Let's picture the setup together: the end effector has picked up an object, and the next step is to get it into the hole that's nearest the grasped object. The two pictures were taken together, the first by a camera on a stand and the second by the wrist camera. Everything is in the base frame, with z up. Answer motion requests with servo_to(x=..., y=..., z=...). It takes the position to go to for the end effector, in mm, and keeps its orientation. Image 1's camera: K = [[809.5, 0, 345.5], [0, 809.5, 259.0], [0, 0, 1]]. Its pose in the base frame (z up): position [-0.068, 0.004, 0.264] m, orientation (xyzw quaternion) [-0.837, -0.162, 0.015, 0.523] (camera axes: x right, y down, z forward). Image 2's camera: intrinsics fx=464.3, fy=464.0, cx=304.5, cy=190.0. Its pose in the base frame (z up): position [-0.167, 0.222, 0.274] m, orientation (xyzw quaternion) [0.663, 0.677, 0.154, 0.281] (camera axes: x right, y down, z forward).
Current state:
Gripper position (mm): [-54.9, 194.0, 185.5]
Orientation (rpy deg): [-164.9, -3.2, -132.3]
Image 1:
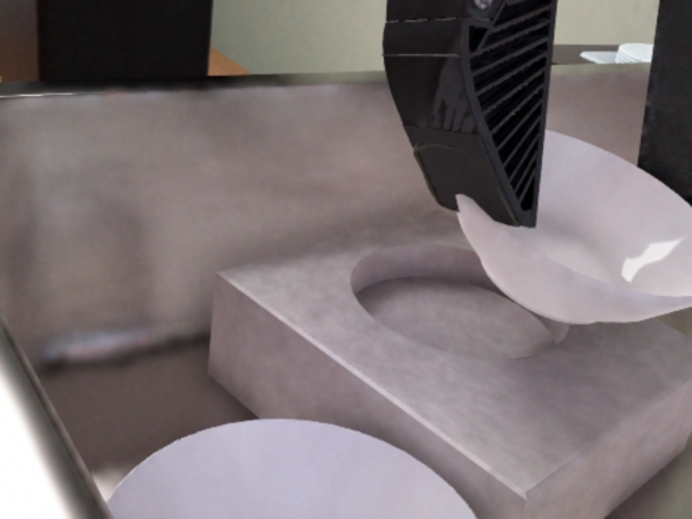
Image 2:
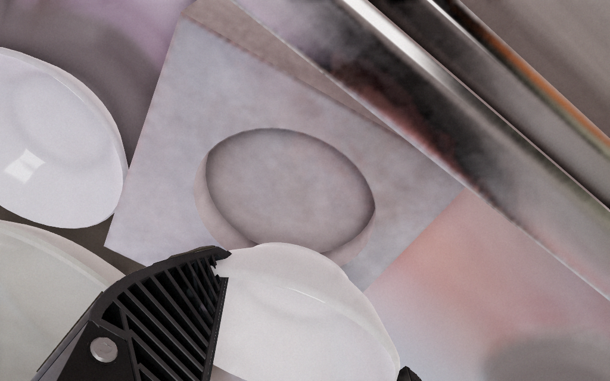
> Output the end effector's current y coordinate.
194.0 mm
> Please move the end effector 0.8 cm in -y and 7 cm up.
servo_to(x=-54.9, y=186.0, z=255.5)
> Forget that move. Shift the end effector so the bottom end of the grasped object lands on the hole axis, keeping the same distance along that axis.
servo_to(x=-74.7, y=188.9, z=185.5)
